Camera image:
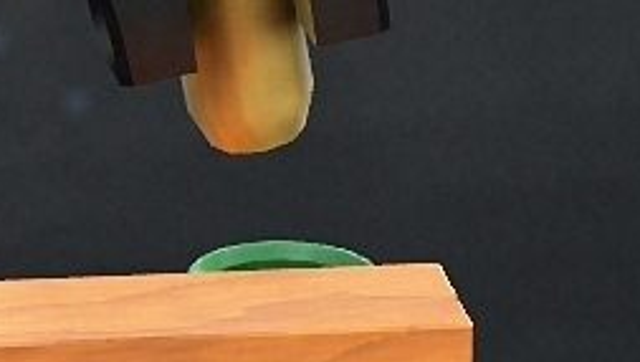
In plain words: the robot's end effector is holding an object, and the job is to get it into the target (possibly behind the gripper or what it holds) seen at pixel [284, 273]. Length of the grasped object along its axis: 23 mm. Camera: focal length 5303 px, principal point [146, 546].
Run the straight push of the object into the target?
Not yet. Tilt the object's back end 11° right, pivoting on its lower end. Shift the object 2.6 mm right and 3.8 mm towards the camera. Then push it straight in.
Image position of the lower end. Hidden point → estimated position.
[258, 137]
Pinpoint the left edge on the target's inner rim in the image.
[201, 271]
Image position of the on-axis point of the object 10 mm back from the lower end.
[239, 36]
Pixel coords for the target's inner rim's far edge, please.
[284, 245]
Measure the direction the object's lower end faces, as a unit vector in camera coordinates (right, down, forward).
[0.18, 0.90, 0.40]
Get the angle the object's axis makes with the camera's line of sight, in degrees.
71
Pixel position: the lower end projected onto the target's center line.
[286, 151]
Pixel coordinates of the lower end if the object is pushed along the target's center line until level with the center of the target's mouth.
[256, 258]
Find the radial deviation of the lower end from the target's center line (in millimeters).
4.6
